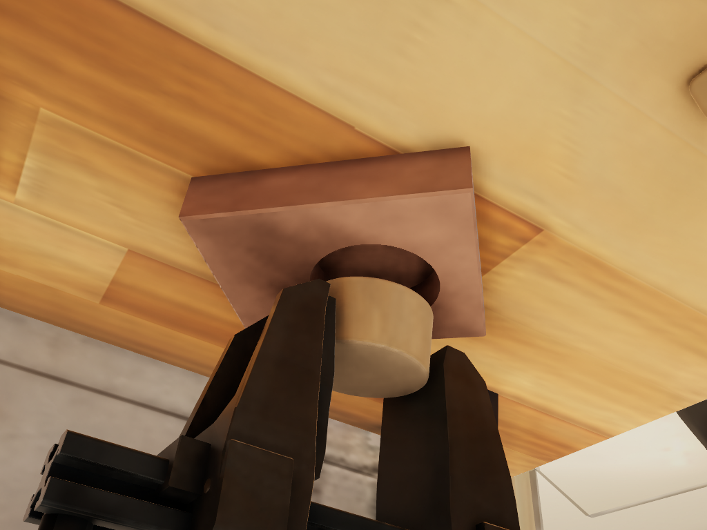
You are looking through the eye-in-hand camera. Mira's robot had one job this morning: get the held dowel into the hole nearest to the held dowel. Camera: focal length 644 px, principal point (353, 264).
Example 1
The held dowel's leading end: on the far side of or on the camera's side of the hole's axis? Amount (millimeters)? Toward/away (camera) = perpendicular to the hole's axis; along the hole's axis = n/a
far side, 2.9 mm

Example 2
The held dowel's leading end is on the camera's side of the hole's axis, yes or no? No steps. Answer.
no

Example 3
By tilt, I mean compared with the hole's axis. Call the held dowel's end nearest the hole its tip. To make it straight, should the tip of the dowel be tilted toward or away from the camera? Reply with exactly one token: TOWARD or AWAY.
AWAY

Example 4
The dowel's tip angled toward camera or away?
toward

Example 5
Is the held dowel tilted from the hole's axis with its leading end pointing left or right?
right
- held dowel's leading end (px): (369, 309)
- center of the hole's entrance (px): (374, 286)
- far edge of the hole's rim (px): (372, 323)
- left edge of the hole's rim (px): (309, 282)
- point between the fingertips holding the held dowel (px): (365, 334)
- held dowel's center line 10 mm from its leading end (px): (363, 352)
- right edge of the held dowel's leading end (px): (433, 317)
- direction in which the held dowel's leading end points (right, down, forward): [0.13, -0.83, 0.54]
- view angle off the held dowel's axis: 61°
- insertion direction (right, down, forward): [0.07, -0.77, 0.63]
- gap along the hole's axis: 3.9 mm
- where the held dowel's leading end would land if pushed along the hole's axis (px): (370, 294)
